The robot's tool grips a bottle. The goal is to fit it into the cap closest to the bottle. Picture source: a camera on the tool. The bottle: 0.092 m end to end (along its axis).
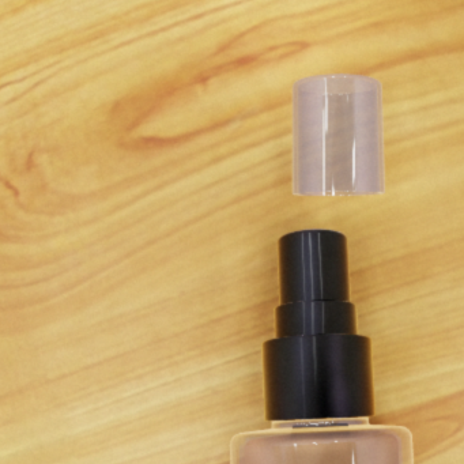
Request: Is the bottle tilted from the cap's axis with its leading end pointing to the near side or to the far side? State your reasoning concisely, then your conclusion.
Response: If it were straight, the bottle would be seen about 91° from end-on
It's seen about 75° from end-on
Its tail end leans 91 - 75 = 16° to the near side, so its leading end points to the far side
Answer: Far side
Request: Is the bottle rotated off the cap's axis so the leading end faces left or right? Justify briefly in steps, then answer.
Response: Leading end at (312, 237)
30 mm back along its center line: (318, 381)
If it were straight, that would be at (314, 378)
The difference has a component of 4.1 px right
At about 4.8 px/mm, that's 4.1 / 4.8 = 0.9 mm
Its tail end leans asin(0.9 / 30) = 2° that way, so its leading end points left
Answer: Left
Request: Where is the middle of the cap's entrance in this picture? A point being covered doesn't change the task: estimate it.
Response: (338, 193)
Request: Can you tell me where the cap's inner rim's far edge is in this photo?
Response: (337, 195)
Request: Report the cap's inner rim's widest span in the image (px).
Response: 84
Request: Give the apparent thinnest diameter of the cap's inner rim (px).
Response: 4
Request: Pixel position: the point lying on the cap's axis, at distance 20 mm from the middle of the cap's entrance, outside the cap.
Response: (339, 288)
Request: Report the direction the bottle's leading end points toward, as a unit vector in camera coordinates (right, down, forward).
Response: [-0.04, -1.00, 0.07]
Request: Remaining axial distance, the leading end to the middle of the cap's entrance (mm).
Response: 9.1 mm
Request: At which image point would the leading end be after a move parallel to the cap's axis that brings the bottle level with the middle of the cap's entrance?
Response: (311, 193)
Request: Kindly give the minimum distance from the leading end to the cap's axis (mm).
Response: 5.9
